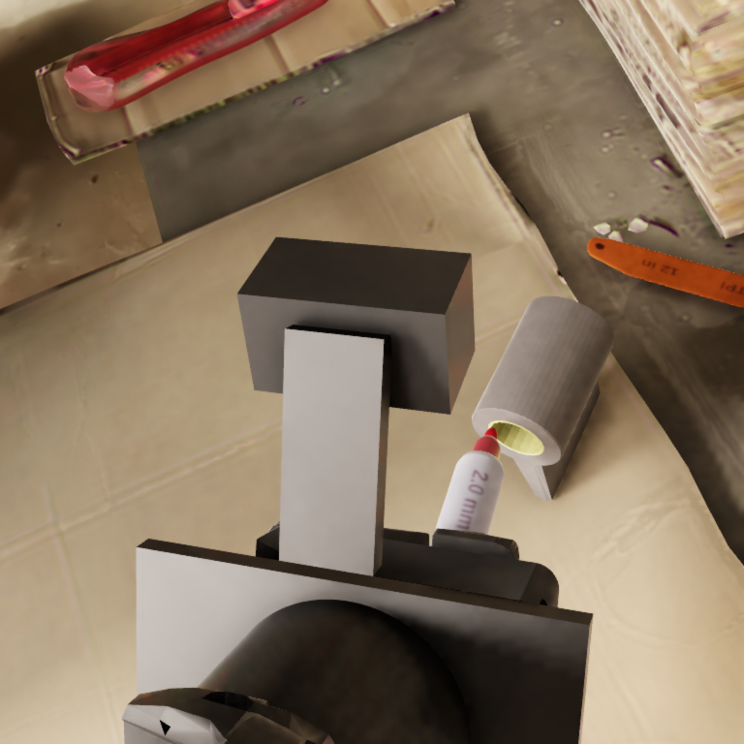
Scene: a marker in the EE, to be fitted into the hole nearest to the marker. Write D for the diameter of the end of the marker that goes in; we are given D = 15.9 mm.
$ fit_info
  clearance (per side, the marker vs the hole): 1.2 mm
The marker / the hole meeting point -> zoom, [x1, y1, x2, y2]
[360, 350, 580, 570]
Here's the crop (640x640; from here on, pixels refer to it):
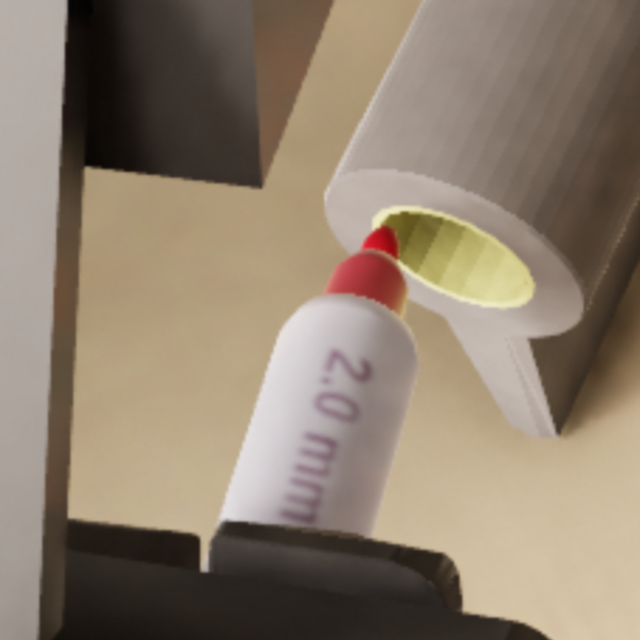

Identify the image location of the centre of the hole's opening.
x=452, y=257

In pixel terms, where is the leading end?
x=386, y=230

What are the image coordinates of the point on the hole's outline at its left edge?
x=380, y=222

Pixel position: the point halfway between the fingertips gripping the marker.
x=266, y=597

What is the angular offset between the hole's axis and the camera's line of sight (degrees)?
65 deg

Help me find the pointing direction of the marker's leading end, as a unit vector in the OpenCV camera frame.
[0.28, -0.67, 0.69]

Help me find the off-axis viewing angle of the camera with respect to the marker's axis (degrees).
47 deg

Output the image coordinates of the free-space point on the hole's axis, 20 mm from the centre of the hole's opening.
x=383, y=400

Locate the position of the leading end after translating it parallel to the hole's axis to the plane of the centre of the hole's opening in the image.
x=398, y=207

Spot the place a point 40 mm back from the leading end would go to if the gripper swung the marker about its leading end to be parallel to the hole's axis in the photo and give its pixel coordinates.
x=240, y=525

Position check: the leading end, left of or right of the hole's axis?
Left

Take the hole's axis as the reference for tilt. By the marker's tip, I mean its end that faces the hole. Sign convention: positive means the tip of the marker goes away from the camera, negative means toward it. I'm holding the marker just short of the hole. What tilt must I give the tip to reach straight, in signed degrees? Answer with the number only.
-18

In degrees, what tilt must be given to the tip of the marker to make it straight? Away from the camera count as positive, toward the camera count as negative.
-18°

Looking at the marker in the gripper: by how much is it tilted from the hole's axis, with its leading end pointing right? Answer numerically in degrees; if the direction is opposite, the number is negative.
-7

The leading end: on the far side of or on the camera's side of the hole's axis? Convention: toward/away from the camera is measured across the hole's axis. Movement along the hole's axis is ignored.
Camera's side
